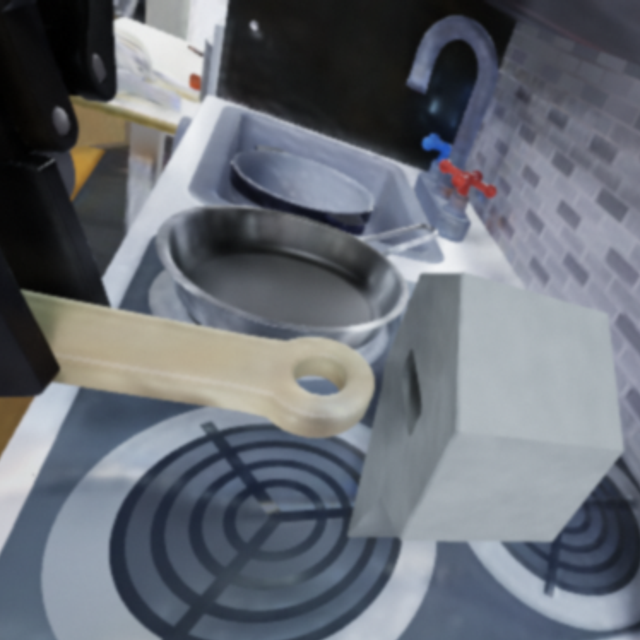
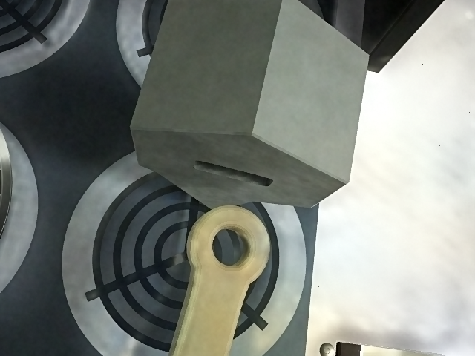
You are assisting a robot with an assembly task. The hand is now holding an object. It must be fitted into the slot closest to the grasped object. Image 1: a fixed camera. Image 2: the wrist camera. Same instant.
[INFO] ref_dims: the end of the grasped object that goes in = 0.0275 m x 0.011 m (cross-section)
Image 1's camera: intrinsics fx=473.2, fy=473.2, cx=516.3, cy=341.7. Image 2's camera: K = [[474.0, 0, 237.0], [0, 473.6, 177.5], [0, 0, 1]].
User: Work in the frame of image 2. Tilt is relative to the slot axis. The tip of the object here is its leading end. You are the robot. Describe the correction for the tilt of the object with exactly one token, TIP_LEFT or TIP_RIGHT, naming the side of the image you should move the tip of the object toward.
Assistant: TIP_LEFT

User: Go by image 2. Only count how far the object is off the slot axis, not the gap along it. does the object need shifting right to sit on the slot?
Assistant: no

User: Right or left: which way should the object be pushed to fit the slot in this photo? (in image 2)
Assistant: It should be pushed to the left.

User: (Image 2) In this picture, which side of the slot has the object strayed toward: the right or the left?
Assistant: It has strayed toward the right.
